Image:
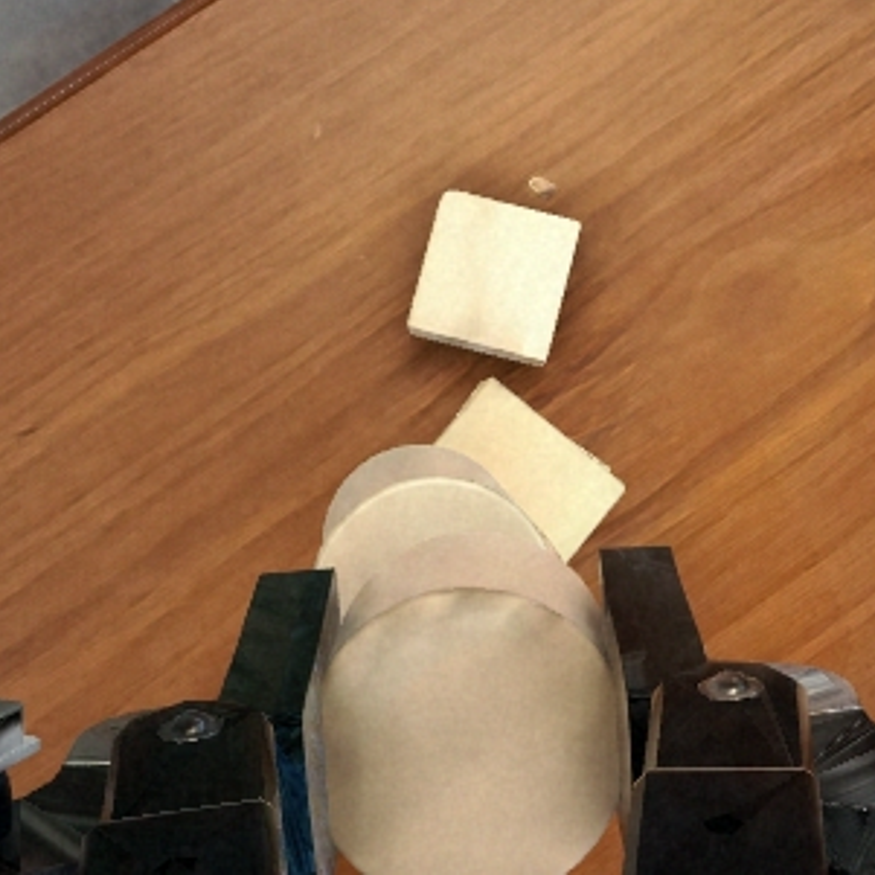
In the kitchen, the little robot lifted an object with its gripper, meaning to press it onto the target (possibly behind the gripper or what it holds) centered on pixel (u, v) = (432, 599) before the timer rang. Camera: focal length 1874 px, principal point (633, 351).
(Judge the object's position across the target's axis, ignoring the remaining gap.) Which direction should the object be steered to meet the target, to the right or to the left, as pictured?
It should be steered to the left.
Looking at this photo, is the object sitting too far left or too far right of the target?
It's sitting too far right.
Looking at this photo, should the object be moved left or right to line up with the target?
It should be moved left.
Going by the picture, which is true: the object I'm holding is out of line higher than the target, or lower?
lower
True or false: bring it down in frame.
False
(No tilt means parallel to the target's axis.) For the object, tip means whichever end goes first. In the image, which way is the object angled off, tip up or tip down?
Tip up
